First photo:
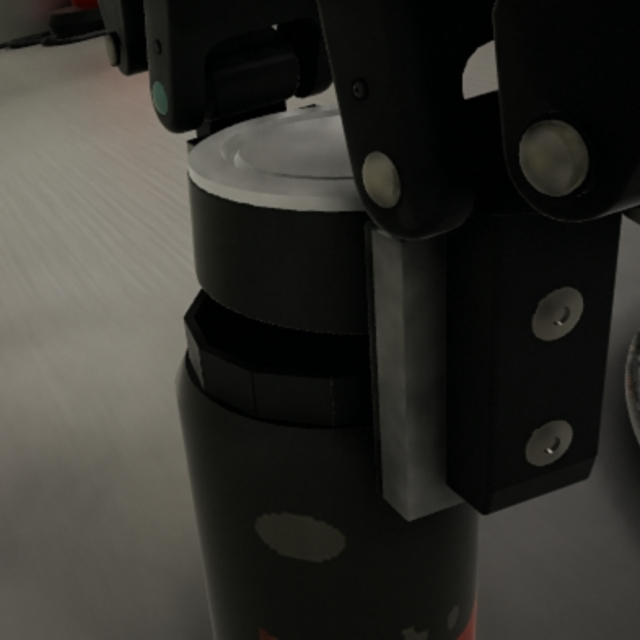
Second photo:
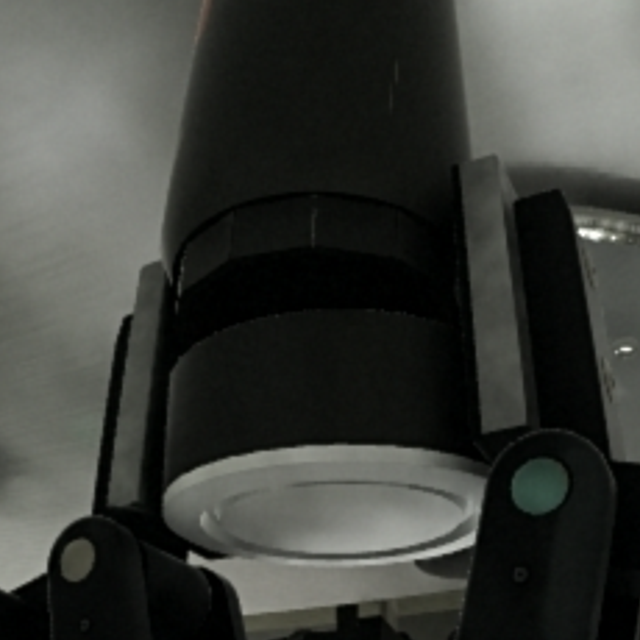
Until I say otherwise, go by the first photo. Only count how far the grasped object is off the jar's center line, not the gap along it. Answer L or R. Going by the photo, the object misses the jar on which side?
R

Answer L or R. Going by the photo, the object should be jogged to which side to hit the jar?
L

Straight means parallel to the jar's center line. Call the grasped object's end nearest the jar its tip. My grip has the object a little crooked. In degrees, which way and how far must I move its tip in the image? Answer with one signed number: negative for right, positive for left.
-3°

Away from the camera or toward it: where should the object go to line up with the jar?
Toward it

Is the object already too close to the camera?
No

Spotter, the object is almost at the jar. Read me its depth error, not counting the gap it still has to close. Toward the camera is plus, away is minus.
-3 mm
